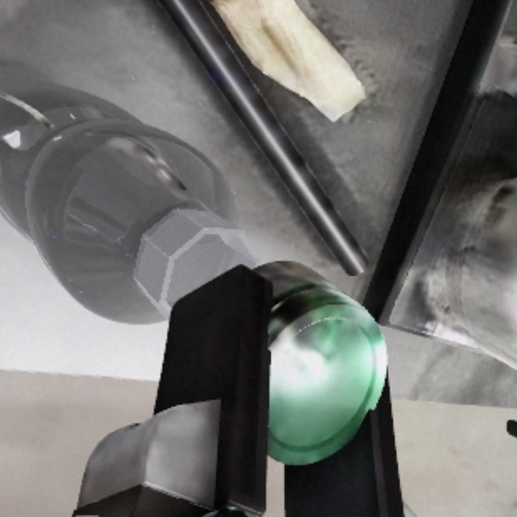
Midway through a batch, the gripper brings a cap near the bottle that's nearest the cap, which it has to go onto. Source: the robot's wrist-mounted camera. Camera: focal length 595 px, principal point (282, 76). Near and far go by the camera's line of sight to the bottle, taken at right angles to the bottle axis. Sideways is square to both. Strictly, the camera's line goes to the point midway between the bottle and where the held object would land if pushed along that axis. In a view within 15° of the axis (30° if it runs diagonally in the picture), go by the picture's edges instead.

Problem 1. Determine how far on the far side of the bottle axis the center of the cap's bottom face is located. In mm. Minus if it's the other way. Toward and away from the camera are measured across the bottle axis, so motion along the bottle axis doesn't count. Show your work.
Leading end at (270, 332), bottle at (212, 281)
Gap along the axis ≈ 14.2 mm
Pushed straight on, it lands at (237, 305)
Its miss has a component of 33.8 px away from the camera
Scale that way ≈ 3.6 px/mm
Offset = 33.8 / 3.6 = 9.4 mm
=> +9.4
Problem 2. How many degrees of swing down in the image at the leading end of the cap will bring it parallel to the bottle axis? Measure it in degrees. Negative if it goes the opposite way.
+4
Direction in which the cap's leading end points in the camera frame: [-0.47, -0.09, 0.88]
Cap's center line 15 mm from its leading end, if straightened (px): (313, 367)
